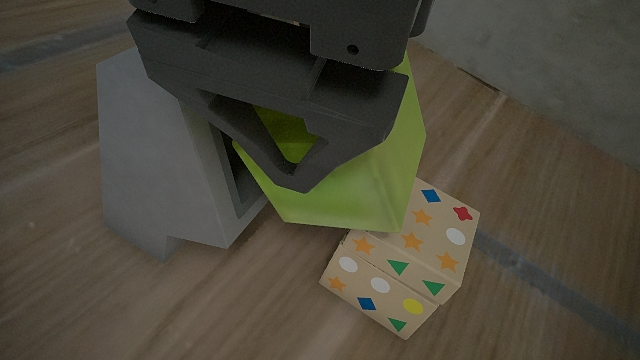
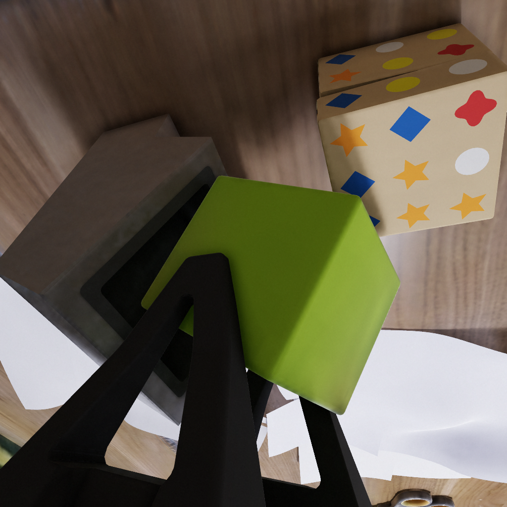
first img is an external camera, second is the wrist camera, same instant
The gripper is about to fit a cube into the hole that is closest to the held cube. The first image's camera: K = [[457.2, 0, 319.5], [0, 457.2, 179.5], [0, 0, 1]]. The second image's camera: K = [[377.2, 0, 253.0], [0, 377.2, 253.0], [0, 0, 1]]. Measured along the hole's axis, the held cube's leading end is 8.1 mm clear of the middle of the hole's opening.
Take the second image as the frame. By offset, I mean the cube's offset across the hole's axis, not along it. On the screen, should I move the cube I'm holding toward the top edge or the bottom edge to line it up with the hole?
bottom

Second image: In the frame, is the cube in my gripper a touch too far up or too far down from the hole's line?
up

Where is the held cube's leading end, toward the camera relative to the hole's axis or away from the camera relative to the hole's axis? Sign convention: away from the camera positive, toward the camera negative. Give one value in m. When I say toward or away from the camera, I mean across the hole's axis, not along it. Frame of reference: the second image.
0.0054

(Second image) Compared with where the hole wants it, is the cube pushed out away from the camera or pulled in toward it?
Pushed out

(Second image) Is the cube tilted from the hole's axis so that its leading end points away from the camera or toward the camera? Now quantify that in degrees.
Away, 3 degrees

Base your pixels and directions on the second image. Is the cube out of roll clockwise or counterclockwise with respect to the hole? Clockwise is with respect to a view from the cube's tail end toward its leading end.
Counterclockwise

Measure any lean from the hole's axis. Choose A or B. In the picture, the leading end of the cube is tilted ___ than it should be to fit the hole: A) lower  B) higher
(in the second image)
B

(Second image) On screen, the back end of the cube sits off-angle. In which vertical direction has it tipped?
Down

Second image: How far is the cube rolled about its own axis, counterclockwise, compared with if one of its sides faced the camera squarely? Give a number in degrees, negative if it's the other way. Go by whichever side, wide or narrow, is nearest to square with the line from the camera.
-12
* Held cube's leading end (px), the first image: [282, 138]
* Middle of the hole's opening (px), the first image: [263, 117]
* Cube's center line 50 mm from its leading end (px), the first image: [386, 139]
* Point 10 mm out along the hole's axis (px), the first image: [282, 118]
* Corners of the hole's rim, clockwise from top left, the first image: [206, 83], [283, 33], [302, 140], [241, 206]
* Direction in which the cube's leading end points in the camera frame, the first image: [-0.89, -0.05, 0.46]
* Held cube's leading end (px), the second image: [223, 271]
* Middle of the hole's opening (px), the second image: [193, 285]
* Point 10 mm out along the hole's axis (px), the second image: [212, 291]
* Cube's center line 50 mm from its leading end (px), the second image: [332, 312]
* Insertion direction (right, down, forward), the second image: [-0.79, -0.18, 0.59]
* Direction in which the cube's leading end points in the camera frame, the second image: [-0.74, -0.23, 0.63]
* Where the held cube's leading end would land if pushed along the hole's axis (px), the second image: [209, 267]
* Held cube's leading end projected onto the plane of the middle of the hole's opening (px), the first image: [267, 137]

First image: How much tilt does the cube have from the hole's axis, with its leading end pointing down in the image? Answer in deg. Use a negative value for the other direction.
5

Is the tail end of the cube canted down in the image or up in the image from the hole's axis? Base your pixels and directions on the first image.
Up

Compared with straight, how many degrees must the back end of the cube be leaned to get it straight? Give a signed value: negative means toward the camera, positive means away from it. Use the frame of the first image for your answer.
+2°

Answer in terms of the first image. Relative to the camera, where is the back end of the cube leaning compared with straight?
Toward the camera
